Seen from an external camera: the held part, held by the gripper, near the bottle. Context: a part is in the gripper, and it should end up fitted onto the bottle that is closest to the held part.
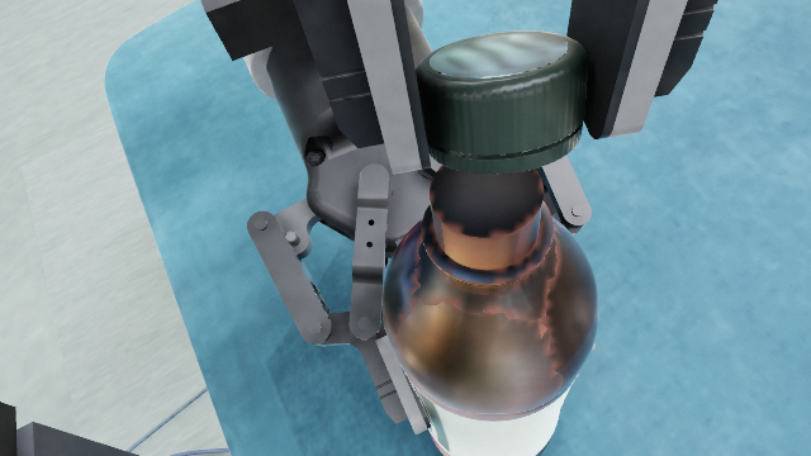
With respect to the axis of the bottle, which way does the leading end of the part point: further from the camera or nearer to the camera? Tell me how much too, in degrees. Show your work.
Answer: If it were straight, the part would be seen about 44° from end-on
It's seen about 64° from end-on
Its back end leans 64 - 44 = 20° further from the camera, so its leading end points nearer to the camera
Answer: nearer, 20°

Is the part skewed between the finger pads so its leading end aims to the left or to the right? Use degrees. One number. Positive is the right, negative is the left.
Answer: 0

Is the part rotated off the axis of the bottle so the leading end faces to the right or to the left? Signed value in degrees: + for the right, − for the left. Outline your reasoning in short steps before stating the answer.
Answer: Leading end at (501, 136)
10 mm back along its center line: (498, 85)
If it were straight, that would be at (502, 95)
The difference has a component of 3.6 px to the left
At about 5.85 px/mm, that's 3.6 / 5.85 = 0.6 mm
Its back end leans asin(0.6 / 10) = 3° that way, so its leading end points to the right
Answer: 3

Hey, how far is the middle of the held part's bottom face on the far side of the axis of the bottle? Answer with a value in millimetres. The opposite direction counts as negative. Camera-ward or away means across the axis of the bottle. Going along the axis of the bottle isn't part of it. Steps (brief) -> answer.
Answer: Leading end at (501, 136), bottle at (485, 190)
Gap along the axis ≈ 19.1 mm
Pushed straight on, it lands at (500, 198)
Its miss has a component of 8.2 px nearer to the camera
Scale that way ≈ 3.59 px/mm
Offset = 8.2 / 3.59 = 2.3 mm
Answer: -2.3

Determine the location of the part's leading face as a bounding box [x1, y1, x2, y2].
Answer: [426, 105, 581, 175]

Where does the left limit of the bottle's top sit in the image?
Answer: (429, 190)

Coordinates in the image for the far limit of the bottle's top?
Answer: (486, 147)

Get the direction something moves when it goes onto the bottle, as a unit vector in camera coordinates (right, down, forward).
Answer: [0.14, 0.56, 0.82]

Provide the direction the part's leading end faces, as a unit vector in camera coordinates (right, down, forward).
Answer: [0.16, 0.80, 0.57]

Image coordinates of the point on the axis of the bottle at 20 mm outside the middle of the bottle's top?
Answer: (484, 125)

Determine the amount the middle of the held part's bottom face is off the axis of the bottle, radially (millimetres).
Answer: 3.9 mm
